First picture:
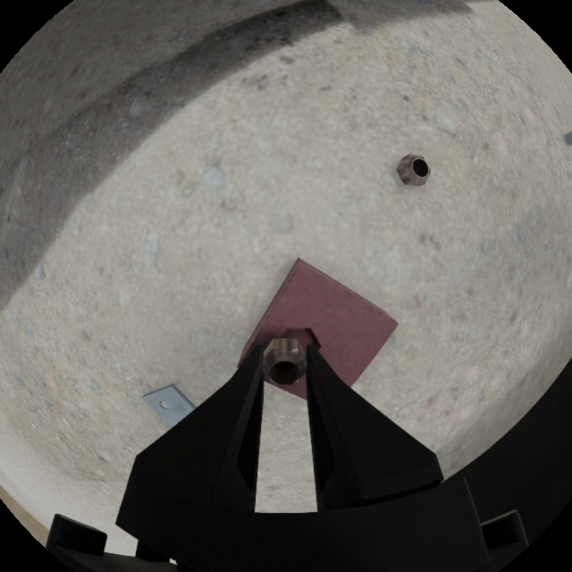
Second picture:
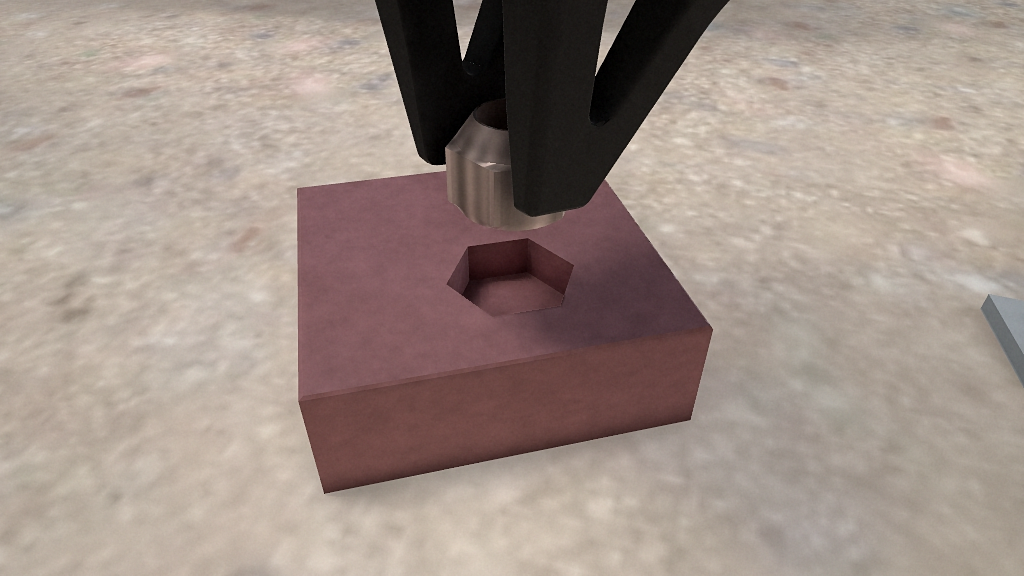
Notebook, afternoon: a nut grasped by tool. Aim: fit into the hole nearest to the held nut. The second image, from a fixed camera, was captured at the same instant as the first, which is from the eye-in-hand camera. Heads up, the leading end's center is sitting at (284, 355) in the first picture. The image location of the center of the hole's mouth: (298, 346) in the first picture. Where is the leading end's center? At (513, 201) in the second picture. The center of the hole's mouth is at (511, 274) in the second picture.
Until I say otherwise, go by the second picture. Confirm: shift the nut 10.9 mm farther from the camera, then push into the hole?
Yes. It's already straight, so go ahead.
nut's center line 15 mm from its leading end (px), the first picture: (284, 372)
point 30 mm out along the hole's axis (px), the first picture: (301, 375)
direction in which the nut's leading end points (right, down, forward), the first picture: [-0.01, -0.25, 0.97]
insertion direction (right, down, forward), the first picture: [0.00, -0.23, 0.97]
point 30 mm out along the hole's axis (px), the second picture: (512, 138)
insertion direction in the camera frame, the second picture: [0.00, 0.78, 0.62]
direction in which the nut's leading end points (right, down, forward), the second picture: [-0.01, 0.80, 0.61]
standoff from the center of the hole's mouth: 23.8 mm
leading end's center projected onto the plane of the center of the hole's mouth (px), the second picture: (512, 309)
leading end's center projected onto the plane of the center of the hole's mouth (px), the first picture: (284, 334)
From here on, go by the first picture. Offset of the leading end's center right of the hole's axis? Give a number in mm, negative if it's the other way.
-7.5
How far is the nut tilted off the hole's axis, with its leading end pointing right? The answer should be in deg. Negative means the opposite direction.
-0.3
